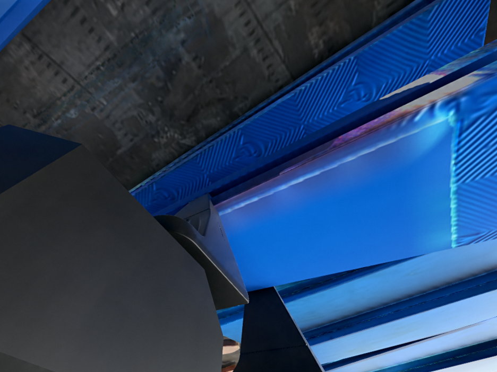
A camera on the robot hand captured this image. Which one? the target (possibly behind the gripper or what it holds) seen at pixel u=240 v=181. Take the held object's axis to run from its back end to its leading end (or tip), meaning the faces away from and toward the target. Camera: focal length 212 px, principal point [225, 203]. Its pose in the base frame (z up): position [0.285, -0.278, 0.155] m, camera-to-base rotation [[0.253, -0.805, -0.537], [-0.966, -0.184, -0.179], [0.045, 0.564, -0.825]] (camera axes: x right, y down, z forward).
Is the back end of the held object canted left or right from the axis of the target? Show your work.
Leading end at [215, 228]
10 mm back along its center line: [213, 240]
If it were straight, that would be at [215, 239]
The difference has a component of 1.9 px left
At about 1.62 px/mm, that's 1.9 / 1.62 = 1.2 mm
Its back end leans asin(1.2 / 10) = 7° that way, so its leading end points right
Answer: left

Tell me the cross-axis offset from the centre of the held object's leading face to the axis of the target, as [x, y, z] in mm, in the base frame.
[25.2, -12.6, 0.0]

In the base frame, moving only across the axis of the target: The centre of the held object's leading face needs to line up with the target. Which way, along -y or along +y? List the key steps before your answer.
Move right ≈ 20.5 mm, along [0.34, -0.94, 0.00]
Move farther from the camera ≈ -19.4 mm, along [-0.94, -0.34, 0.00]
y: 20.5 × -0.94 + -19.4 × -0.34 = -12.7 mm
Answer: -y

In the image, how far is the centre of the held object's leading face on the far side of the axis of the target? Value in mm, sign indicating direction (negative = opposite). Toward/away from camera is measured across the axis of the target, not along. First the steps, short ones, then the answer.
Leading end at [215, 228], target at [240, 181]
Gap along the axis ≈ 24.9 mm
Pushed straight on, it lands at [215, 206]
Its miss has a component of 22.5 px farther from the camera
Scale that way ≈ 1.16 px/mm
Offset = 22.5 / 1.16 = 19.4 mm
Answer: 19.4

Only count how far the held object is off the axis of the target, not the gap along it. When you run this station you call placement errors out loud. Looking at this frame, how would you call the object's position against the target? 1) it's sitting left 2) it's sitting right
1

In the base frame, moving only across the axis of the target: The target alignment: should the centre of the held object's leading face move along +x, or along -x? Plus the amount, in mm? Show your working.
Move right ≈ 20.5 mm, along [0.34, -0.94, 0.00]
Move farther from the camera ≈ -19.4 mm, along [-0.94, -0.34, 0.00]
x: 20.5 × 0.34 + -19.4 × -0.94 = 25.2 mm
Answer: +x, 25.2 mm

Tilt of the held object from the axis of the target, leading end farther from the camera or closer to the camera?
closer

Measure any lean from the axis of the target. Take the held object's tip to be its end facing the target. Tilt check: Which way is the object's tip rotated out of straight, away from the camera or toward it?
The tip is rotated 3° toward the camera.

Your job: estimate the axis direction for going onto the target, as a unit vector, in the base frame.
[0.00, 0.00, -1.00]

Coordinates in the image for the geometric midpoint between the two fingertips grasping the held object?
[235, 239]

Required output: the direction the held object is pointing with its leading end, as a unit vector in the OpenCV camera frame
[0.07, -0.61, 0.79]

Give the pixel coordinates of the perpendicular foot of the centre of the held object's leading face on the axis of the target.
[245, 201]
